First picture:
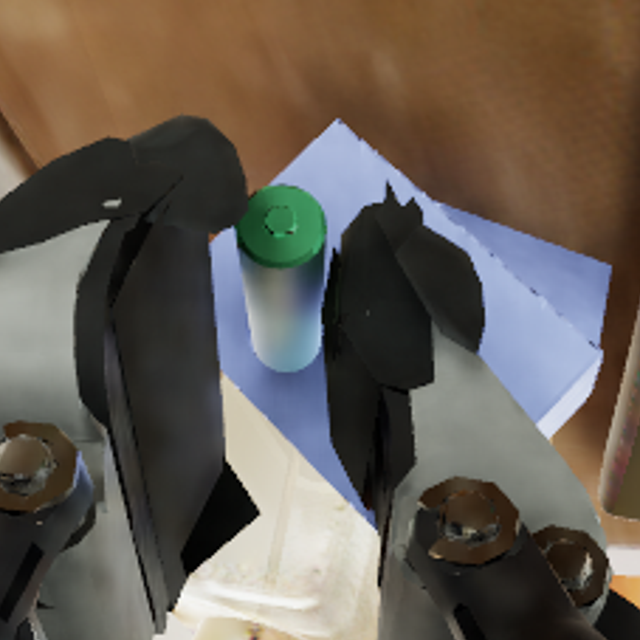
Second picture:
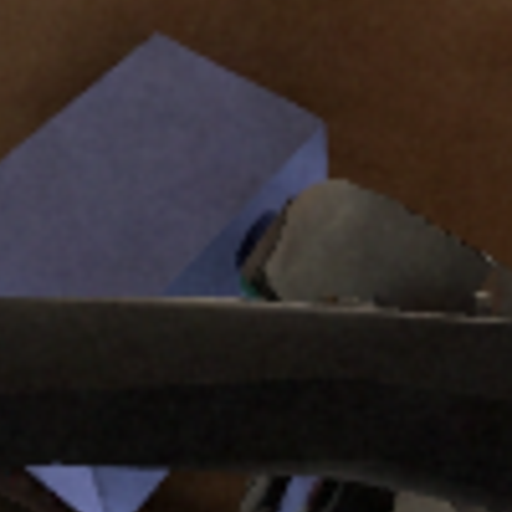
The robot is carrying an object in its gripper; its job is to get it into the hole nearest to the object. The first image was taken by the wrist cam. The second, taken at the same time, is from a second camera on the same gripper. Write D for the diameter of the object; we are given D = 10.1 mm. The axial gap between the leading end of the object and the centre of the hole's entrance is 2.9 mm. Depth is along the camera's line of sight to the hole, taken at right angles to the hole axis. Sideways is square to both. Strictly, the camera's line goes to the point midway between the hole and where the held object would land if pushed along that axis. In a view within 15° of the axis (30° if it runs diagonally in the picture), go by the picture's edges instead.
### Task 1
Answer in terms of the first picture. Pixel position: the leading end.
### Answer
(286, 340)
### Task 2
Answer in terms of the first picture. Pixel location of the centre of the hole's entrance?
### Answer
(279, 327)
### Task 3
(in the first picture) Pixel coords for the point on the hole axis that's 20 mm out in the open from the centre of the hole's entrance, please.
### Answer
(245, 292)
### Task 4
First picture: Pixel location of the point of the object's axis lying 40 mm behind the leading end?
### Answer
(281, 237)
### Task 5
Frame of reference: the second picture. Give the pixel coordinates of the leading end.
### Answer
(259, 262)
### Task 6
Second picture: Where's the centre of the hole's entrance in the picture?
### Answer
(258, 242)
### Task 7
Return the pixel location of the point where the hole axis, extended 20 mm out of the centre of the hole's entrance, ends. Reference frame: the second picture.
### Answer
(362, 304)
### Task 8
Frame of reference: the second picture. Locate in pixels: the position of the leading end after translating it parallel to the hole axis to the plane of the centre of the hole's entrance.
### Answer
(245, 253)
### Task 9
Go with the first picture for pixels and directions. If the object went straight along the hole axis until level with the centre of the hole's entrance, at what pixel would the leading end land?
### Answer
(291, 344)
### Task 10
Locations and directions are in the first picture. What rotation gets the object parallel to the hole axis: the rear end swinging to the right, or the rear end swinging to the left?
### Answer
left
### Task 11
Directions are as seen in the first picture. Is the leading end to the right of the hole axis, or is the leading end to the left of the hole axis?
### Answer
right
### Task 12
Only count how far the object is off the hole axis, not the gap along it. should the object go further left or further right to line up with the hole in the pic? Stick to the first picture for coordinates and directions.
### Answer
further left
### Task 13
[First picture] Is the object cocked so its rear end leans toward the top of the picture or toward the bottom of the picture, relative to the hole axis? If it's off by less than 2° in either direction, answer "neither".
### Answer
up
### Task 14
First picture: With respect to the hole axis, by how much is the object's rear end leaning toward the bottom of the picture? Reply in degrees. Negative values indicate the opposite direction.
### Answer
-4
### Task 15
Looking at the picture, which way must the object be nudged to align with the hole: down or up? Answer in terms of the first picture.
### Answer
Up
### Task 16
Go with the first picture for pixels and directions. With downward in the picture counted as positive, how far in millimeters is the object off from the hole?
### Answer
+3 mm
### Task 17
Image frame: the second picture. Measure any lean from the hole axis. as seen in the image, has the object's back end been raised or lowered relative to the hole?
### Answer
it's been lowered.
